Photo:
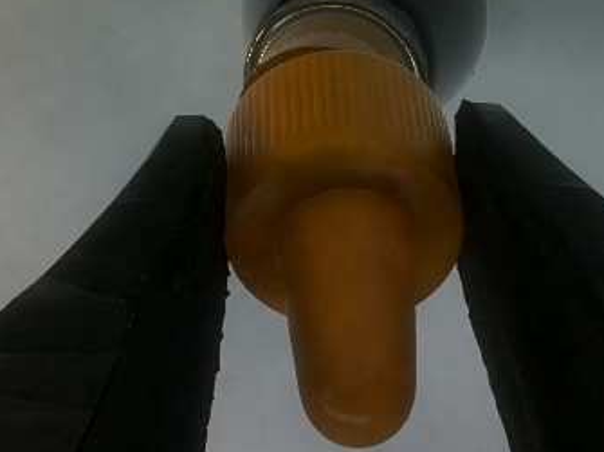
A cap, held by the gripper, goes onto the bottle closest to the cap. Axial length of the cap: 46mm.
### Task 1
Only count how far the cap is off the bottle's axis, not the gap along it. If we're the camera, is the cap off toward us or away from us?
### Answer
toward us
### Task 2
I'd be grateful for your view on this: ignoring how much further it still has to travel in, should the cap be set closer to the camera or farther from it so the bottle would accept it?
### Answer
farther
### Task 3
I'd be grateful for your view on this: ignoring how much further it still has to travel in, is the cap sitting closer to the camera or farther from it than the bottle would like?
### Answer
closer
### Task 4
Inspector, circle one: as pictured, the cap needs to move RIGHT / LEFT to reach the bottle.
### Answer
Left
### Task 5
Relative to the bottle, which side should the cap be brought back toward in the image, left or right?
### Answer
Left
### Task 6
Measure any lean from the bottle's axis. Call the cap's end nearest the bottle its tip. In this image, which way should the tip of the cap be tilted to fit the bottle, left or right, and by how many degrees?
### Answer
Right, 14 degrees
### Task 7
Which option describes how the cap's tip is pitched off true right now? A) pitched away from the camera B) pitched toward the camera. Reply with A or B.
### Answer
B
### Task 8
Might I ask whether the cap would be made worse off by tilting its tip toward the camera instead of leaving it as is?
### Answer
Yes
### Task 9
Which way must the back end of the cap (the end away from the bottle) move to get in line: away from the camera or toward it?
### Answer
Toward it
